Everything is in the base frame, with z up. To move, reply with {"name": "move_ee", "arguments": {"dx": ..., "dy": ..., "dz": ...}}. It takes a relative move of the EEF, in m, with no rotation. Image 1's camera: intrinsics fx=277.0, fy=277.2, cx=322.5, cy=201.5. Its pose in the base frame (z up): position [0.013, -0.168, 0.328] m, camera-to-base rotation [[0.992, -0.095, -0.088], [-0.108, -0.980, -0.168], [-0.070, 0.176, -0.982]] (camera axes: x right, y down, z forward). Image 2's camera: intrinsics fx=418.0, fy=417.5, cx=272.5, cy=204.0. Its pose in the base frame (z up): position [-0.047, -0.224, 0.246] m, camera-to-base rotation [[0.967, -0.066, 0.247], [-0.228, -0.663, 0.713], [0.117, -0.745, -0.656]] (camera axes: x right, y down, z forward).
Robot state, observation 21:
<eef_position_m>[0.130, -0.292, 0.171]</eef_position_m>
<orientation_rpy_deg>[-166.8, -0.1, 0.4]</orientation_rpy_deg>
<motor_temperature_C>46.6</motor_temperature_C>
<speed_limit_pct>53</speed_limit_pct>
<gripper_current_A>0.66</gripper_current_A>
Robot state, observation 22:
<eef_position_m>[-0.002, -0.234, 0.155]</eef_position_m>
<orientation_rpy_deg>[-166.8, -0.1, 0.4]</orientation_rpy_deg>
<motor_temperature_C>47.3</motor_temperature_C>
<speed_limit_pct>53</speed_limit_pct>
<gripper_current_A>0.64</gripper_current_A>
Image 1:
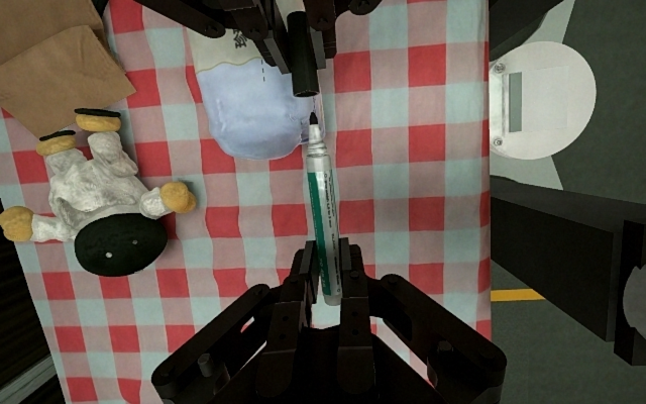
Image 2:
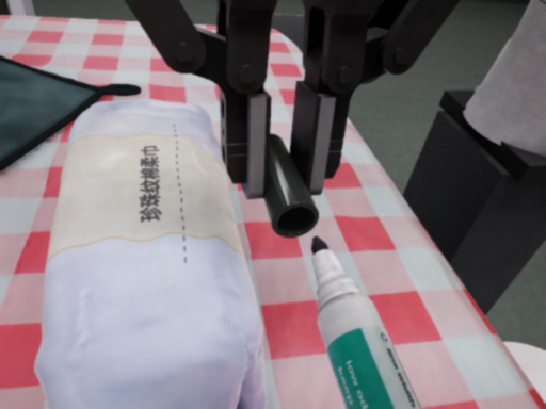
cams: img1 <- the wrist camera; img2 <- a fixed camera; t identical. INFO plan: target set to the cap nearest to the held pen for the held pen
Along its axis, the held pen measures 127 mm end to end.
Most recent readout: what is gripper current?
0.64 A
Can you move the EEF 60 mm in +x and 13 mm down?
{"name": "move_ee", "arguments": {"dx": 0.060, "dy": 0.000, "dz": -0.013}}
